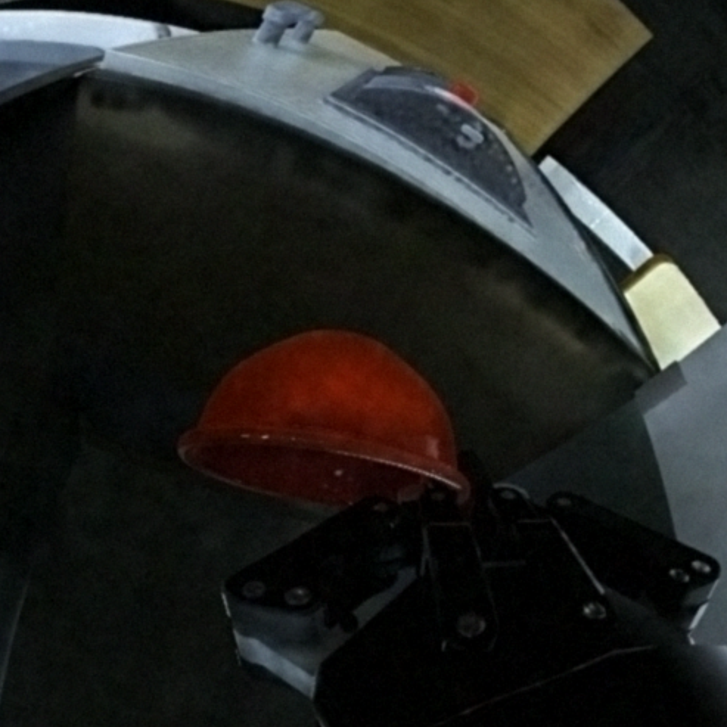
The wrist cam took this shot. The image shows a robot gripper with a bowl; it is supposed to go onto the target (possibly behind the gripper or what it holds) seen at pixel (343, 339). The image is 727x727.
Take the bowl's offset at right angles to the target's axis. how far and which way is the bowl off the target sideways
1 mm right
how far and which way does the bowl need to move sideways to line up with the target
1 mm left
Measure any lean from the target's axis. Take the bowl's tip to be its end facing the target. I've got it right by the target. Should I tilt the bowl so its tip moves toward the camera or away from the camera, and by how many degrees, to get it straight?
Tip away from the camera, 17.8°
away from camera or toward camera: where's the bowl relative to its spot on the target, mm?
toward camera, 2 mm
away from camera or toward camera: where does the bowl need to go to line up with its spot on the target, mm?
away from camera, 2 mm
